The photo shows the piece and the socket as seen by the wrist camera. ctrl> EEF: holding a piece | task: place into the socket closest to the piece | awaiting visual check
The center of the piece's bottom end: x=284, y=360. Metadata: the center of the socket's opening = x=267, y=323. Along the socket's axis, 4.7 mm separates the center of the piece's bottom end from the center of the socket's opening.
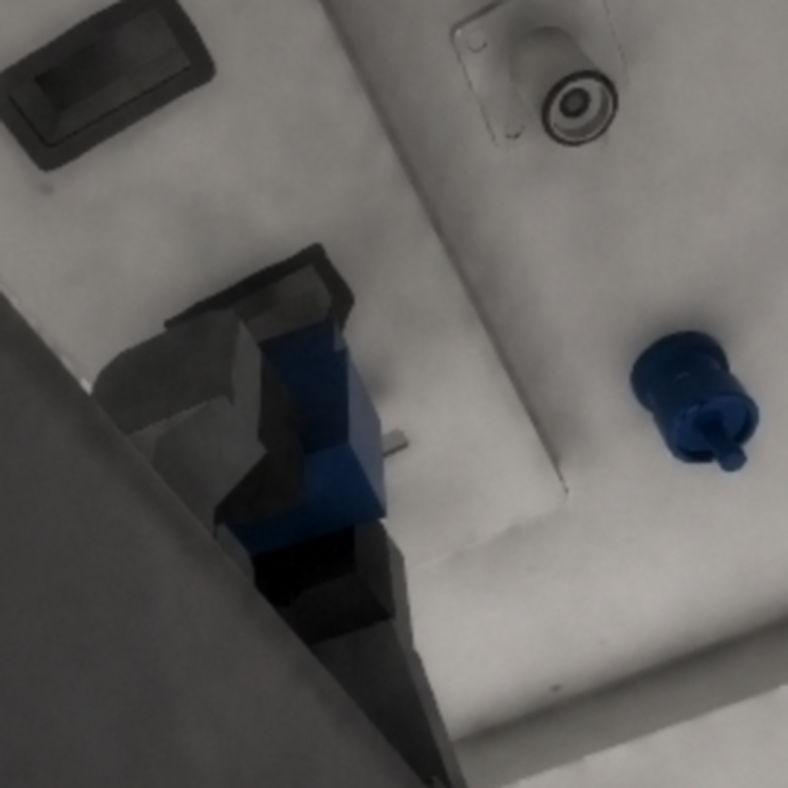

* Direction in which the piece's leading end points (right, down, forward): [-0.02, -0.65, 0.76]
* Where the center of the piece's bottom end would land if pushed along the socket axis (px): x=282, y=339
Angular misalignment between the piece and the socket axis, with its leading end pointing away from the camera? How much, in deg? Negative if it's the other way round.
-1
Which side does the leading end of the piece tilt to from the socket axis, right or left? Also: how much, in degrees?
5° right
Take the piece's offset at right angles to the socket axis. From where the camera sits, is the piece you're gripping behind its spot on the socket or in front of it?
Behind
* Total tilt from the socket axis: 5°
